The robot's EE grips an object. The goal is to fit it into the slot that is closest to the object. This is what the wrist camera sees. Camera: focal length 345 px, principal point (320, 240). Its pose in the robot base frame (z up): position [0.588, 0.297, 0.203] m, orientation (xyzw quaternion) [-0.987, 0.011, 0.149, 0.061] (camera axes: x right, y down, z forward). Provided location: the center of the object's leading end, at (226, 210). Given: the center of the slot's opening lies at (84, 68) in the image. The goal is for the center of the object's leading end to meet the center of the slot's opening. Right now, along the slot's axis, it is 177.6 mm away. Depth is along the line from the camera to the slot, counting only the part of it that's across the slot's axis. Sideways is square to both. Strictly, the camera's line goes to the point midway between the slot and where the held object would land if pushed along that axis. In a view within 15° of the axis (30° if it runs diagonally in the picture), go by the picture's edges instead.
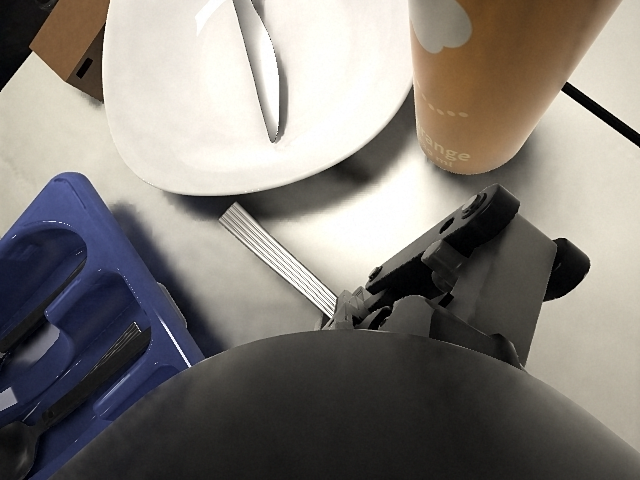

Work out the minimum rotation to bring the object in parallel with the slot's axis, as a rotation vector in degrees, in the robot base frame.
[2, 2, -1]
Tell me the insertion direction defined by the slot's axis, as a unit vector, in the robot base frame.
[-0.75, 0.66, 0.00]
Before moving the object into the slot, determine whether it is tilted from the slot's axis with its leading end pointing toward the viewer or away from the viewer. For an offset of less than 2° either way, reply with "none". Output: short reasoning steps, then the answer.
If it were straight, the object would be seen about 58° from end-on
It's seen about 55° from end-on
Its back end leans 58 - 55 = 3° toward the viewer, so its leading end points away from the viewer
Final answer: away
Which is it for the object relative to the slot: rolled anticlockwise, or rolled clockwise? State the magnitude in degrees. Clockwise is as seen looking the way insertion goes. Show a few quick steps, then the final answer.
Across its leading end, its midline runs from (217, 220) to (236, 201)
Matched to the slot, that would run from (219, 221) to (234, 200)
So it's rolled about 12° clockwise
Final answer: clockwise, 12°
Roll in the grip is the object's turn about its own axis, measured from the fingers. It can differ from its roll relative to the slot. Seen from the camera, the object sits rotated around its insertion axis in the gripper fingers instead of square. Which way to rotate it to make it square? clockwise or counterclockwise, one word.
counterclockwise
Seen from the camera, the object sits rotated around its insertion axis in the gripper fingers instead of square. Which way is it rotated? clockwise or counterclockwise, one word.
clockwise
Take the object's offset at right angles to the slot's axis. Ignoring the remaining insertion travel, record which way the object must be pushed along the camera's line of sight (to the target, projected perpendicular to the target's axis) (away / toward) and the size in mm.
Away, 6.8 mm
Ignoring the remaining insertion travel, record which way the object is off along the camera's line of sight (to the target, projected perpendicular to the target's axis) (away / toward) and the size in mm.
Toward, 6.8 mm
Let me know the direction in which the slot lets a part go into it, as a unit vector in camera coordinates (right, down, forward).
[-0.72, -0.62, 0.30]
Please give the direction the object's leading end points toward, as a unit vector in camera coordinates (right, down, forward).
[-0.71, -0.60, 0.36]
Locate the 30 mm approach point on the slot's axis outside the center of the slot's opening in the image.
(105, 87)
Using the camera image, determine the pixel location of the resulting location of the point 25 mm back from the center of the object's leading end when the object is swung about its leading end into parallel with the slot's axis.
(255, 237)
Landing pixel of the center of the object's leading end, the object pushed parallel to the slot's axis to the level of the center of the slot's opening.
(71, 65)
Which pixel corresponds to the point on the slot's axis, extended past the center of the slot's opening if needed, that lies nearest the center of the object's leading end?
(237, 209)
